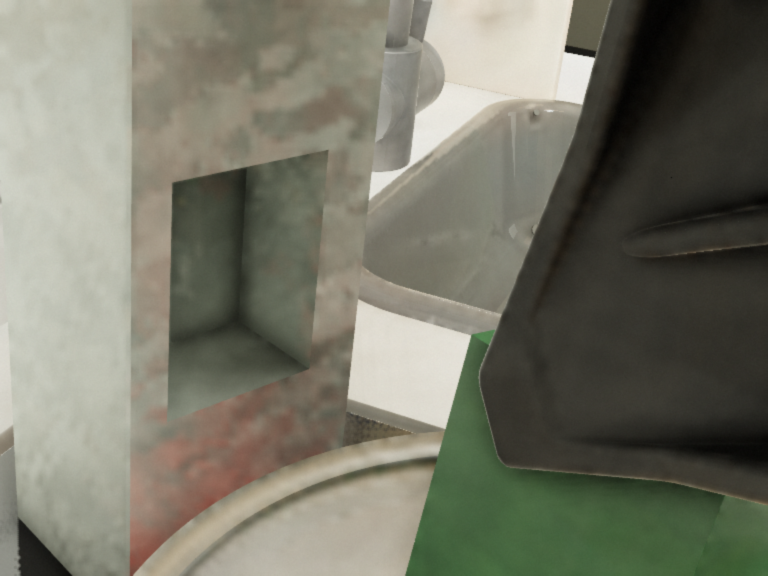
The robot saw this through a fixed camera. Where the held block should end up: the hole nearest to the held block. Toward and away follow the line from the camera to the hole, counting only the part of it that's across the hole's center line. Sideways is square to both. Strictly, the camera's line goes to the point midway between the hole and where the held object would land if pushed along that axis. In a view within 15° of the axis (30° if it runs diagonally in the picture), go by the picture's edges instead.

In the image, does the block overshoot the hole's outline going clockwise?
Yes.

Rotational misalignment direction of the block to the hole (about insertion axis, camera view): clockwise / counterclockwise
clockwise

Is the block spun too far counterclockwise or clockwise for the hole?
Clockwise

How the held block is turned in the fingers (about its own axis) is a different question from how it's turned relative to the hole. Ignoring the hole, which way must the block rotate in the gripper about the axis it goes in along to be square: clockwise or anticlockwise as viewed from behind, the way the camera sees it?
anticlockwise
